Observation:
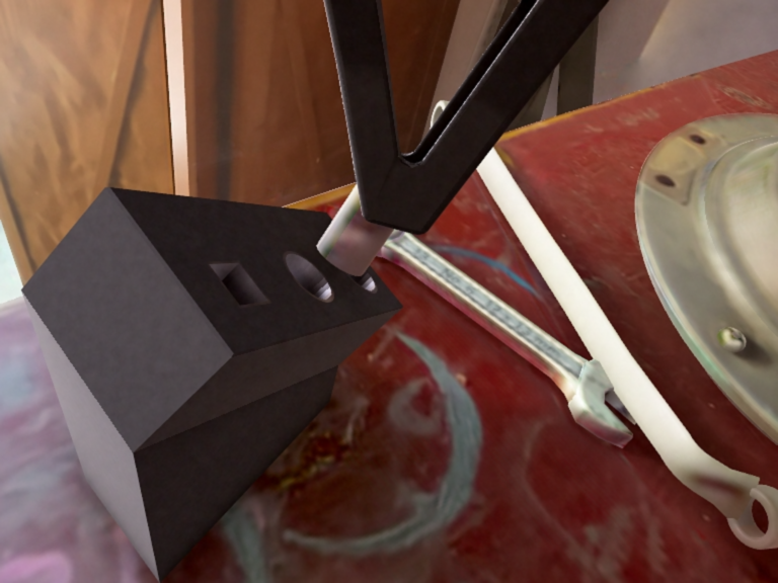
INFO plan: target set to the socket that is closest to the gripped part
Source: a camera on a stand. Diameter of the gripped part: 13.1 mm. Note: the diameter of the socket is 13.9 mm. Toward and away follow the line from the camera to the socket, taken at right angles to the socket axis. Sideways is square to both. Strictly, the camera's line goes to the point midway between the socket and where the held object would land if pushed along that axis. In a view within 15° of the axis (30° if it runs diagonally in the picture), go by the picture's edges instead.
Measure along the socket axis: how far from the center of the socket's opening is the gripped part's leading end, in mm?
5.8 mm
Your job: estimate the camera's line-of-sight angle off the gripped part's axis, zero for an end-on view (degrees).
72.5
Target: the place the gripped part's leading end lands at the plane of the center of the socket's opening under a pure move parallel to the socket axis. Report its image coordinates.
(323, 275)
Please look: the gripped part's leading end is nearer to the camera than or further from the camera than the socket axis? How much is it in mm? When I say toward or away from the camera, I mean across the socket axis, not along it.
7.2 mm further
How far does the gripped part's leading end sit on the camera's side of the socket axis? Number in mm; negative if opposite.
-7.2
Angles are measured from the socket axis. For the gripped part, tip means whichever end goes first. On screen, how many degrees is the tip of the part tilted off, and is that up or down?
11.3°, down
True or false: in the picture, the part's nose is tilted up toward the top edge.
False
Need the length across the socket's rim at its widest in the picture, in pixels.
60
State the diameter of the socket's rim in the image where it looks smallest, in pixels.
22
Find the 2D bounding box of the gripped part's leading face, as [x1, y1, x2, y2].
[316, 243, 362, 276]
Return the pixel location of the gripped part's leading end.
(339, 259)
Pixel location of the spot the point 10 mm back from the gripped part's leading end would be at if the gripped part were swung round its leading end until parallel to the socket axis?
(368, 231)
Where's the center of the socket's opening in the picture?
(309, 276)
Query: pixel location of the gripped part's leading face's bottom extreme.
(362, 275)
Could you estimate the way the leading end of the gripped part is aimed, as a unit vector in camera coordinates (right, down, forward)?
[-0.56, 0.77, 0.30]
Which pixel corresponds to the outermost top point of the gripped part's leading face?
(317, 243)
